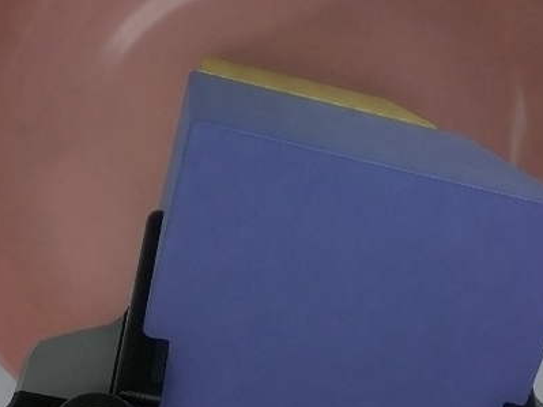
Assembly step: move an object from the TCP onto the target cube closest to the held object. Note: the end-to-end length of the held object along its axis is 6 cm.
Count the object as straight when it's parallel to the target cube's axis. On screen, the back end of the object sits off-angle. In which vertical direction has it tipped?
Down
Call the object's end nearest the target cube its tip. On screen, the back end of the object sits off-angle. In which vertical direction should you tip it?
Up
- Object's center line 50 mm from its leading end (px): x=333, y=332
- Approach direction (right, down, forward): [-0.05, -0.26, 0.96]
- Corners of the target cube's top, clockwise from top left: x=197, y=68, x=441, y=126, x=374, y=355, x=145, y=308
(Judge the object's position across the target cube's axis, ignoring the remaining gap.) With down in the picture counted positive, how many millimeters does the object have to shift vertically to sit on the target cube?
2.6 mm
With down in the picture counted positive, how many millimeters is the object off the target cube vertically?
-2.6 mm
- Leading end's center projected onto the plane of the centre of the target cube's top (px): x=284, y=209
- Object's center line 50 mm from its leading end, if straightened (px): x=325, y=321
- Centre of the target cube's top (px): x=290, y=219
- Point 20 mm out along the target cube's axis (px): x=298, y=240
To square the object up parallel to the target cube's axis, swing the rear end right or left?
Left
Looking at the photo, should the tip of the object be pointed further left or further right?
It should be pointed further right.
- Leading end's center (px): x=295, y=237
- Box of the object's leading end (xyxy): [129, 68, 467, 385]
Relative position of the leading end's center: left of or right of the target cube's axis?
Left
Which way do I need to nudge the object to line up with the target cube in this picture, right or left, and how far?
Right, 1.3 mm
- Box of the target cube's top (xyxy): [145, 68, 441, 355]
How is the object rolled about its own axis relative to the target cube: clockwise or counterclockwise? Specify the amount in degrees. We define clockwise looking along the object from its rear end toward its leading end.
Clockwise, 1°
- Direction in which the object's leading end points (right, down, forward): [-0.07, -0.30, 0.95]
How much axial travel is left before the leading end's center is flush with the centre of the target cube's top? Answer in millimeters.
Hard to tell when looking along the axis: about 10 to 32 mm. A look from the side would settle it.
